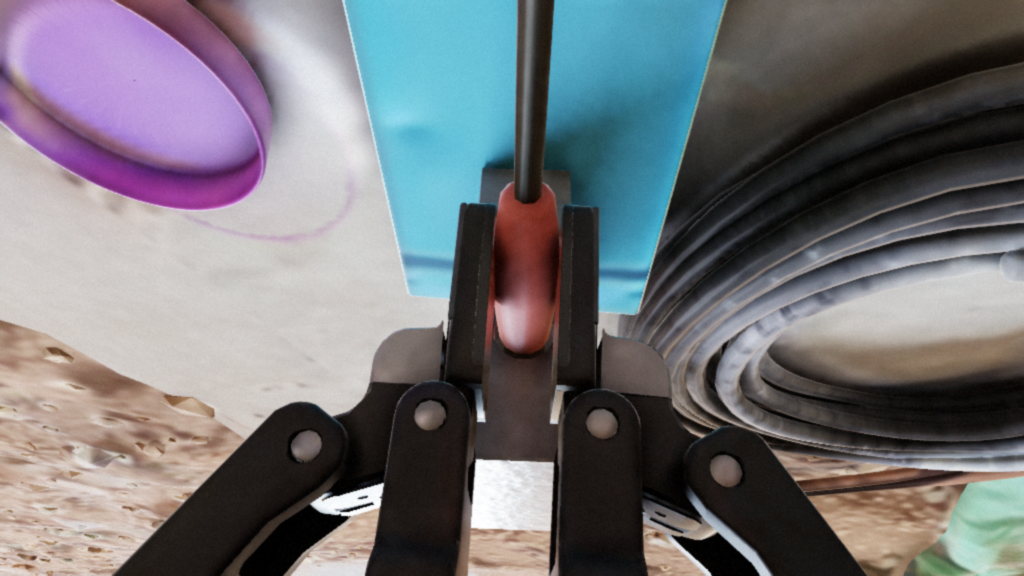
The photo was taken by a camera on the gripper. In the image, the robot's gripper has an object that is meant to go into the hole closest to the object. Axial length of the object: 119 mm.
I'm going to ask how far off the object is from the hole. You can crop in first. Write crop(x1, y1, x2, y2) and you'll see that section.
crop(390, 150, 630, 390)
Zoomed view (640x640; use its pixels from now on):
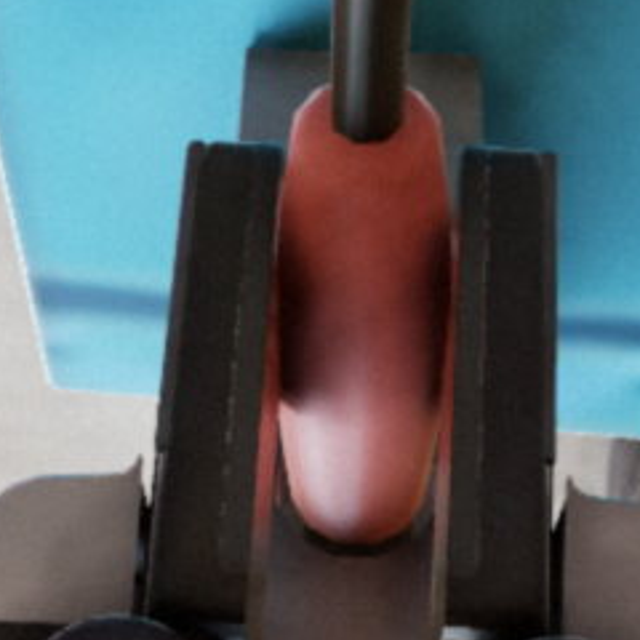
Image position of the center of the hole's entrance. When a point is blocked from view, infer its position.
[357, 484]
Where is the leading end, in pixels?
[357, 496]
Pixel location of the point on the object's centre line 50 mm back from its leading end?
[370, 122]
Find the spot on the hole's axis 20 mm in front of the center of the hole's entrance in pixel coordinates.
[361, 362]
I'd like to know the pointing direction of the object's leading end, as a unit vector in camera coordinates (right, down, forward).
[0.00, 0.56, 0.83]
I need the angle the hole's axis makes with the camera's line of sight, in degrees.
30°
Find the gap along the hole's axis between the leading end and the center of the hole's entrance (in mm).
2 mm
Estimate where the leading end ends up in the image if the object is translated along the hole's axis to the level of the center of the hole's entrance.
[356, 507]
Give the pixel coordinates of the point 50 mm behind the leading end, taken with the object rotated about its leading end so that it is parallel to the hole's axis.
[367, 123]
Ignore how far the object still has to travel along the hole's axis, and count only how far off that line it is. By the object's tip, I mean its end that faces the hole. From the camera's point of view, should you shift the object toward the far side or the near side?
The far side
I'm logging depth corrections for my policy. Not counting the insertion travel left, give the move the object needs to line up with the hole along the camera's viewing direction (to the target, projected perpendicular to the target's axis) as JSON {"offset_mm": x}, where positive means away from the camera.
{"offset_mm": 2}
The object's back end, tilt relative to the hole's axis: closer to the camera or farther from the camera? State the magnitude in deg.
0°
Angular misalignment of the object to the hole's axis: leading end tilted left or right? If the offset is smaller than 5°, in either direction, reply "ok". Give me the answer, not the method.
ok
